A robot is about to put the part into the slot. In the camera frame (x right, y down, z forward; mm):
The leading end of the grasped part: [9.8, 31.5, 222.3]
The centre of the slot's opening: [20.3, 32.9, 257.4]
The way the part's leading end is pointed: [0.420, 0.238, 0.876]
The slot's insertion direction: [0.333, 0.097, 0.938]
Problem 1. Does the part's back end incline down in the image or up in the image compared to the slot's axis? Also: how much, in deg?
Up, 8°

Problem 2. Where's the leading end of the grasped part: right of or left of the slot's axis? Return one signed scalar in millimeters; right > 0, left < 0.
1.7

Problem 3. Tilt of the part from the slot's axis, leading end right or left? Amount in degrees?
Right, 6°

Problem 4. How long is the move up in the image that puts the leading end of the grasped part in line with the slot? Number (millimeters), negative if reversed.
2.2
